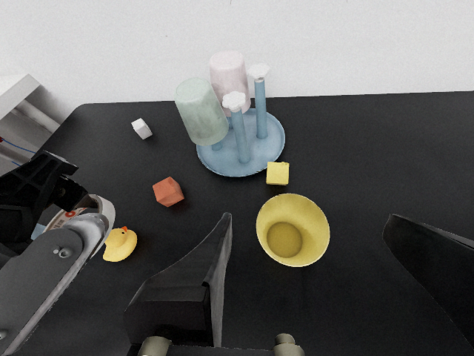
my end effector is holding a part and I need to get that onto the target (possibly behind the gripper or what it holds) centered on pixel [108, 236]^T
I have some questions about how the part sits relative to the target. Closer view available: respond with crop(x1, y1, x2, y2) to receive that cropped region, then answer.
crop(30, 160, 170, 300)
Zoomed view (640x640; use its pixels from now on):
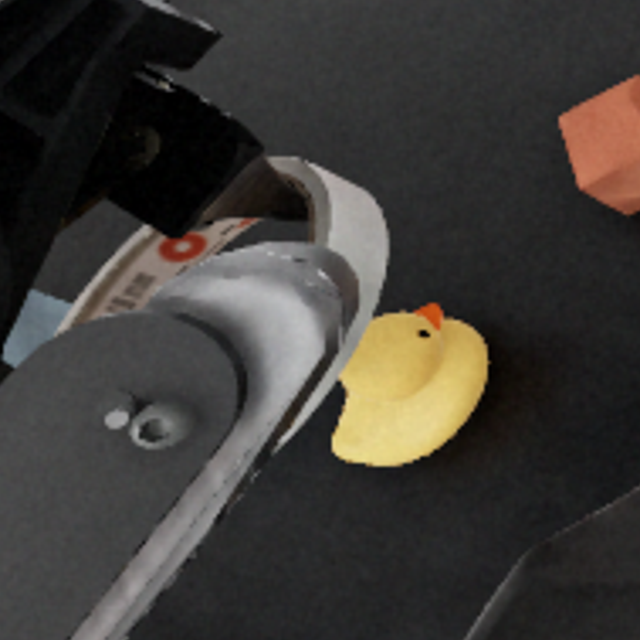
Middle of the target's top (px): [358, 349]
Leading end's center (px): [248, 329]
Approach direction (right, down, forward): [0.15, 0.48, 0.86]
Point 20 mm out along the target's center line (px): [304, 336]
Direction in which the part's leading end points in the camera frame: [0.27, 0.53, 0.81]
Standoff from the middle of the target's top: 3.9 cm
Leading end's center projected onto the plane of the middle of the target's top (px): [362, 354]
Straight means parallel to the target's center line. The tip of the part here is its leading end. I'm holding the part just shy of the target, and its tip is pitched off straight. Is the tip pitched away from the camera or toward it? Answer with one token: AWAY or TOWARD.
TOWARD
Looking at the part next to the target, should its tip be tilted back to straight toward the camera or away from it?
Its tip should be tilted back away from the camera.
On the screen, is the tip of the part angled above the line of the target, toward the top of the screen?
No
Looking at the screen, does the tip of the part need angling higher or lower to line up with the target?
Higher
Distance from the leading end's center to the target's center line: 0.2 cm
